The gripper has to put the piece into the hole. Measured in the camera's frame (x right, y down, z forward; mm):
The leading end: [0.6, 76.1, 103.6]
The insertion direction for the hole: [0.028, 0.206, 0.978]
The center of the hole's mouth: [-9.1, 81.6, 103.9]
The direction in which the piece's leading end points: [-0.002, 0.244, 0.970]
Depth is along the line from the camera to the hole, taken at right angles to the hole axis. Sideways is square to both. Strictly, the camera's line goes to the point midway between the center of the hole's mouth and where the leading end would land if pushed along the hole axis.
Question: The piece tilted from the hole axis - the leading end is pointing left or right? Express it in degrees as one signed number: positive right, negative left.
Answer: -1
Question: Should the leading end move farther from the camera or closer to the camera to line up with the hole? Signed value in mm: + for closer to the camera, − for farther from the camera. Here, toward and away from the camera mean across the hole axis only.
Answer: -6.6
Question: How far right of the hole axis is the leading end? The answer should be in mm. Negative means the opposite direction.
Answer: 9.0
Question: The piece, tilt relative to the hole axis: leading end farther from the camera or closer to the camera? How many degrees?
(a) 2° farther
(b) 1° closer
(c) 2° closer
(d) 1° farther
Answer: a
